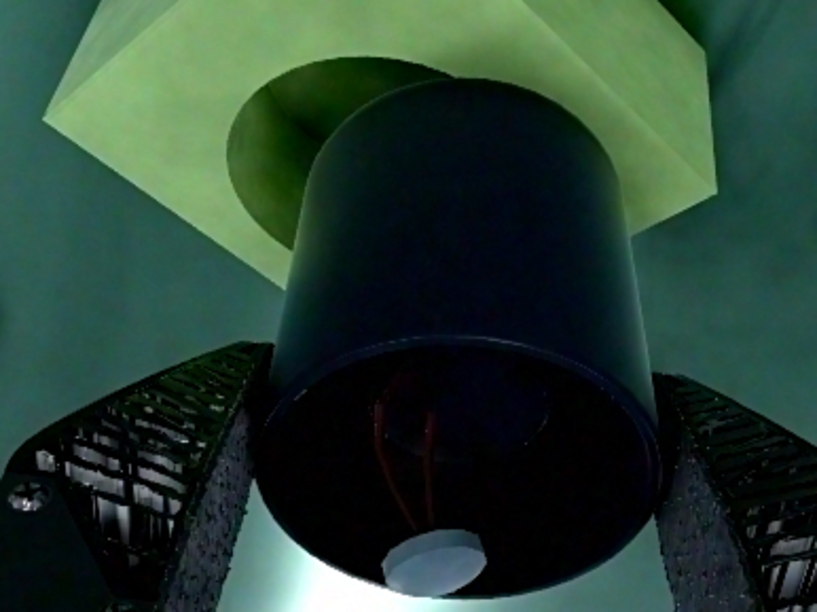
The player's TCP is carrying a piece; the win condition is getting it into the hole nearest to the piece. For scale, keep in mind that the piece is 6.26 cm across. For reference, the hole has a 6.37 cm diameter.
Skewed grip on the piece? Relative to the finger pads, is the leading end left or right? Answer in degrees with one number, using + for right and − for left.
0

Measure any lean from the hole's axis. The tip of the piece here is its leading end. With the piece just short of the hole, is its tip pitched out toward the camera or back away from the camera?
Back away from the camera
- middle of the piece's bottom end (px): (462, 207)
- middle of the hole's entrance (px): (381, 180)
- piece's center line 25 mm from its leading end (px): (461, 291)
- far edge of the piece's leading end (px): (443, 319)
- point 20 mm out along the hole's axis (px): (367, 253)
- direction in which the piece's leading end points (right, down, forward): [0.05, -0.62, 0.78]
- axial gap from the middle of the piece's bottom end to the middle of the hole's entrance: 5.0 mm
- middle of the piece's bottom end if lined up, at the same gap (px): (377, 197)
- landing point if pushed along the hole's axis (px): (465, 189)
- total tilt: 9 degrees
